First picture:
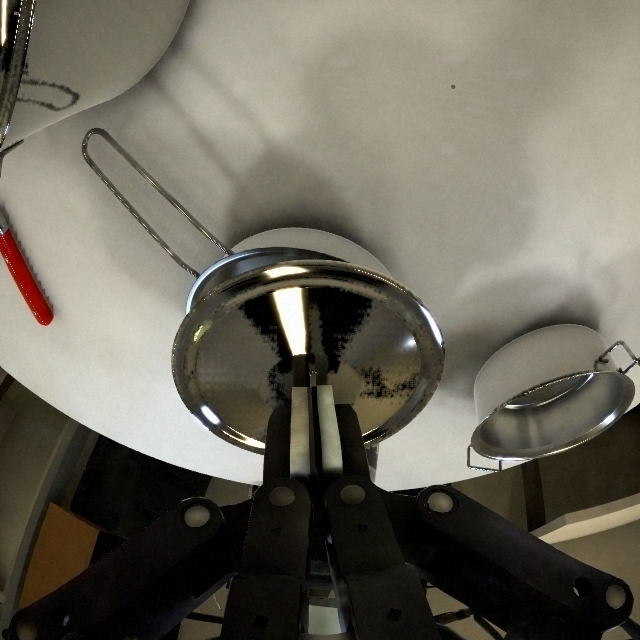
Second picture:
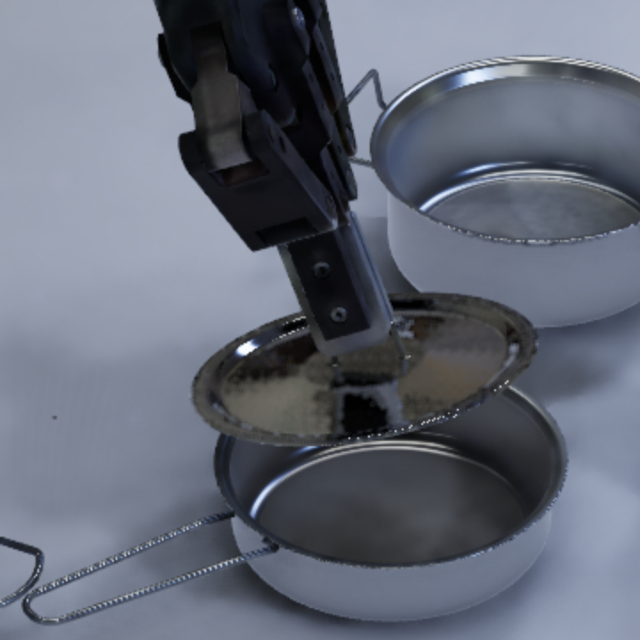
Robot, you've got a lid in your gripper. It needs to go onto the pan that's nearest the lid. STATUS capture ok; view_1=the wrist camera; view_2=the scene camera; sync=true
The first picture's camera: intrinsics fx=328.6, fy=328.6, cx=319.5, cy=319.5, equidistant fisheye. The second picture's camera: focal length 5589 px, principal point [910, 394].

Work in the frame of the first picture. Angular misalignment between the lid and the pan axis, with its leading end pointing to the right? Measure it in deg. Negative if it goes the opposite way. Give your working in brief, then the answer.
Leading end at [318, 385]
10 mm back along its center line: [320, 406]
If it were straight, that would be at [314, 409]
The difference has a component of 5.0 px to the right
At about 2.93 px/mm, that's 5.0 / 2.93 = 1.7 mm
Its tail end leans asin(1.7 / 10) = 10° that way, so its leading end points to the left
So: -10
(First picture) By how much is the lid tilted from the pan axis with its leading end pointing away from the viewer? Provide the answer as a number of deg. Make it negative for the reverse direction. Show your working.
If it were straight, the lid would be seen about 58° from end-on
It's seen about 47° from end-on
Its tail end leans 58 - 47 = 11° toward the viewer, so its leading end points away from the viewer
So: +11
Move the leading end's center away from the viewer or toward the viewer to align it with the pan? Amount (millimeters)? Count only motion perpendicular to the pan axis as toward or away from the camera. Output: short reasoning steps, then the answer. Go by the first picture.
The first picture: leading end at [318, 385], pan at [295, 347]
The second picture: leading end at [369, 368], pan at [391, 458]
Let g be the gap along the axis, d the offset away from the first picture's camera, and s the offset to the right in the first picture
s ≈ 11.5 mm
In the first picture it looks 11.4 mm out along the axis: 0.79 g + 0.62 d - 0.03 s = 11.4
In the second picture it looks -6.0 mm across the axis (right is positive): 0.97 d + 0.22 s = -6.0
Solving: g = 21.8 mm, d = -8.8 mm
So: Away, 8.8 mm
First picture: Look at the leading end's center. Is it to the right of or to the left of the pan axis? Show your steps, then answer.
Leading end at [318, 385], pan at [295, 347]
Gap along the axis ≈ 21.8 mm
Pushed straight on, it lands at [326, 340]
Its miss has a component of 28.0 px to the right
Scale that way ≈ 2.43 px/mm
Offset = 28.0 / 2.43 = 11.5 mm
So: Right
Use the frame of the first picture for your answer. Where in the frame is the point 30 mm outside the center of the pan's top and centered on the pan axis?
[281, 409]
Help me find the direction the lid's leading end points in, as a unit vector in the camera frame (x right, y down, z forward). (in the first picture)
[-0.07, -0.58, 0.81]
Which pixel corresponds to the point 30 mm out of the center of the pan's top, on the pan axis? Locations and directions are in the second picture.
[390, 373]
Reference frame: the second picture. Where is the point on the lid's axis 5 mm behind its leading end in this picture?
[366, 352]
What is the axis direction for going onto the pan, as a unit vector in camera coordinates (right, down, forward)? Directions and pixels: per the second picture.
[-0.05, 0.80, 0.59]
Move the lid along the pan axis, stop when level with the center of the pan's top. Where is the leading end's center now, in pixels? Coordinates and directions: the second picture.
[369, 430]
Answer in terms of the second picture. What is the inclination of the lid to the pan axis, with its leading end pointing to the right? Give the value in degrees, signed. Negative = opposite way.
+9
